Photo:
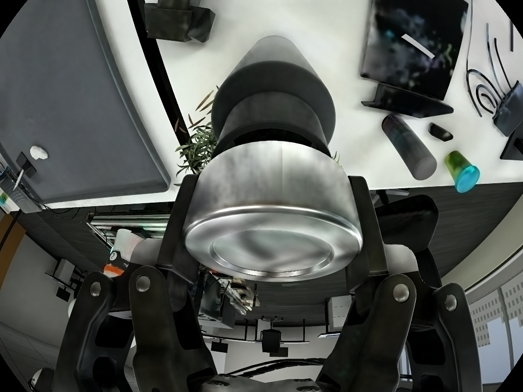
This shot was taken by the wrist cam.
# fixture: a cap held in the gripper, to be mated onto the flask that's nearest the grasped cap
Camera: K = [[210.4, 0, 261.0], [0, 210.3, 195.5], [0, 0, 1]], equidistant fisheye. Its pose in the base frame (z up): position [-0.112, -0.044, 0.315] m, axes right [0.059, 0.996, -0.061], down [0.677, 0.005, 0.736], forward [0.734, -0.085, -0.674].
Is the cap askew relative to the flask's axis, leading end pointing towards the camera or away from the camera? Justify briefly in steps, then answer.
Leading end at (273, 202)
20 mm back along its center line: (271, 252)
If it were straight, that would be at (272, 250)
The difference has a component of 2.1 px away from the camera
At about 1.44 px/mm, that's 2.1 / 1.44 = 1.5 mm
Its back end leans asin(1.5 / 20) = 4° that way, so its leading end points towards the camera
So: Towards

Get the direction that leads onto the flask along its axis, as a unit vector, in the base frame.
[0.00, 0.00, -1.00]

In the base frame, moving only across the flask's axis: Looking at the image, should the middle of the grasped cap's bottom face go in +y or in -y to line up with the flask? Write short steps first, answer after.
Move right ≈ -1.2 mm, along [0.05, 1.00, 0.00]
Move away from the camera ≈ -3.1 mm, along [1.00, -0.05, 0.00]
y: -1.2 × 1.0 + -3.1 × -0.05 = -1.0 mm
So: -y

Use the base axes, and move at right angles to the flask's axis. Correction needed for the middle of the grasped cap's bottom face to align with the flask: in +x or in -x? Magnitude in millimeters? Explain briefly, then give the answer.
Move right ≈ -1.2 mm, along [0.05, 1.00, 0.00]
Move away from the camera ≈ -3.1 mm, along [1.00, -0.05, 0.00]
x: -1.2 × 0.05 + -3.1 × 1.0 = -3.2 mm
So: -x, 3.2 mm

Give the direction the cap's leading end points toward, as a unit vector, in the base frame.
[-0.07, 0.01, -1.00]

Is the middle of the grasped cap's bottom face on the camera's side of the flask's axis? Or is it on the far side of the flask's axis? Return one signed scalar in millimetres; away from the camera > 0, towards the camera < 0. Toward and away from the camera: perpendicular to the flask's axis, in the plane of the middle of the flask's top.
3.1

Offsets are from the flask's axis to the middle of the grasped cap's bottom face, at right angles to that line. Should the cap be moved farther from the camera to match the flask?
No

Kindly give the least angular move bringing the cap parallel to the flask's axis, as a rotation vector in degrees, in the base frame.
[0, -4, 0]

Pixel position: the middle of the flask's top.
(271, 177)

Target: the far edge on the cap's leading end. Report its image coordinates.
(271, 237)

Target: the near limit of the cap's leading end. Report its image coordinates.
(276, 139)

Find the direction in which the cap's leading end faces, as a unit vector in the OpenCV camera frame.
[0.06, -0.78, 0.62]

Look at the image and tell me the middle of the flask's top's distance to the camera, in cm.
8.3 cm

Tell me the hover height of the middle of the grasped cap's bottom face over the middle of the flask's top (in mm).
10.5 mm

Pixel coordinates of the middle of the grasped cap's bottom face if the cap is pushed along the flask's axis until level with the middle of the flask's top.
(274, 182)
